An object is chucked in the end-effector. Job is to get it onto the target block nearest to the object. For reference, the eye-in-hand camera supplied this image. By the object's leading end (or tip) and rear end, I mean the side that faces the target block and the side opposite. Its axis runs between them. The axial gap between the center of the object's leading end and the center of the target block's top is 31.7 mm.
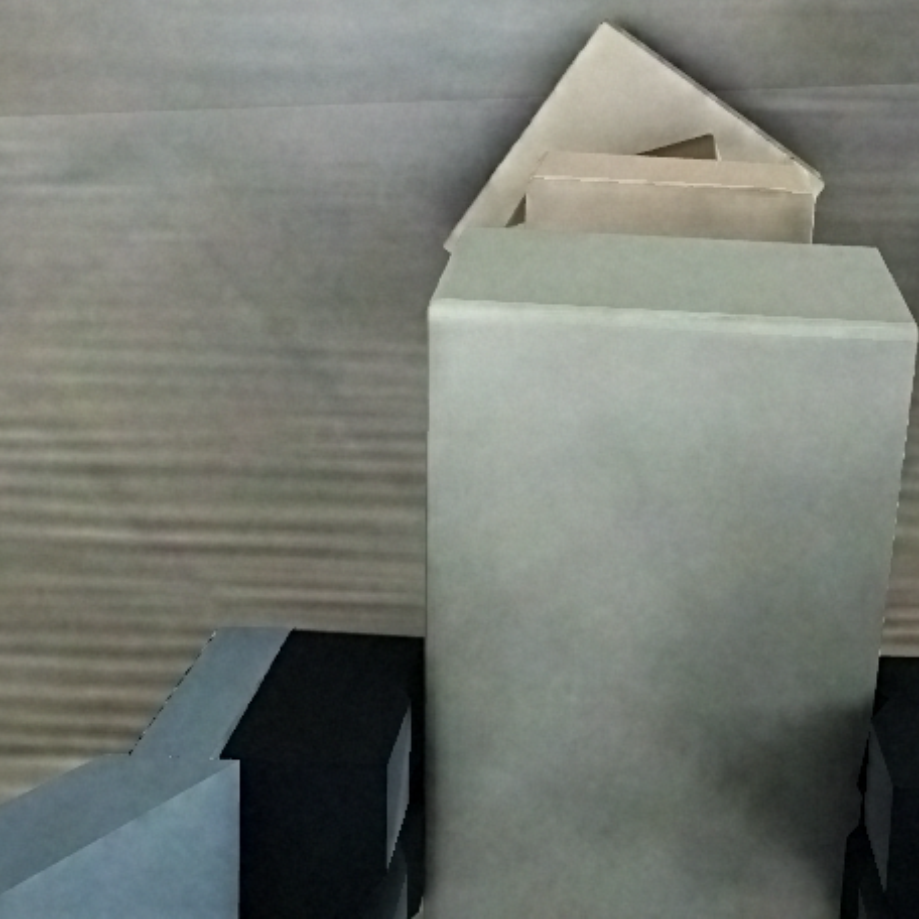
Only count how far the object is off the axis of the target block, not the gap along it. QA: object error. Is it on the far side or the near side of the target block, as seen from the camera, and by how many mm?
Near side, 4 mm

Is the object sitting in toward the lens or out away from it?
in

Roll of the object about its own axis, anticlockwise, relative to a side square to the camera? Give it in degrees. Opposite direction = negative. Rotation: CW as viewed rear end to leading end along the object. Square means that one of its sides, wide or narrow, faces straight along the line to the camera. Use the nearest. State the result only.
-3

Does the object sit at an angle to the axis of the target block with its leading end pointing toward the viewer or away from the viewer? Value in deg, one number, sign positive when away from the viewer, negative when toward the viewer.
-6

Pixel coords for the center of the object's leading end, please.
(645, 612)

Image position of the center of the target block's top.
(652, 478)

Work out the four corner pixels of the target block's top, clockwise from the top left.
(521, 171), (820, 189), (774, 761), (499, 741)

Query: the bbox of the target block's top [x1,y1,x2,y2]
[499, 171, 820, 761]

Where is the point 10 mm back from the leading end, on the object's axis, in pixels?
(645, 705)

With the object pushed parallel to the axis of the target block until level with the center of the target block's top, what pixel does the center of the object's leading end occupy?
(653, 441)
